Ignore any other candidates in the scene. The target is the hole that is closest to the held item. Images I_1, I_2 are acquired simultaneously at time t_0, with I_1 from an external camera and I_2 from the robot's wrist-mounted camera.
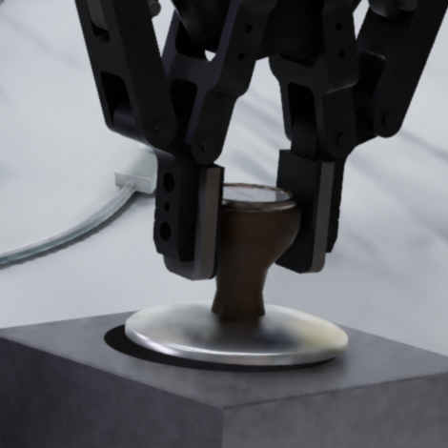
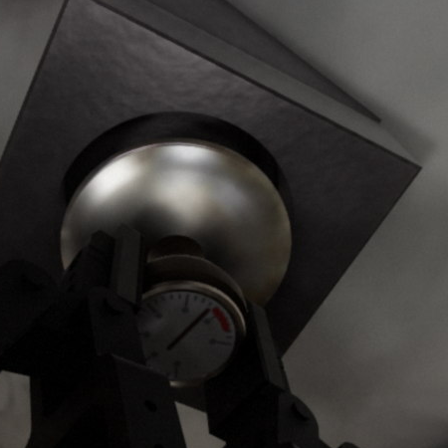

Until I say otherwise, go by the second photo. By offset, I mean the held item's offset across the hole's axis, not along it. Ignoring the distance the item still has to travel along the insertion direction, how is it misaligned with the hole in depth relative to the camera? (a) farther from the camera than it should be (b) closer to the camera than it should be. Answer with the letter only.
a
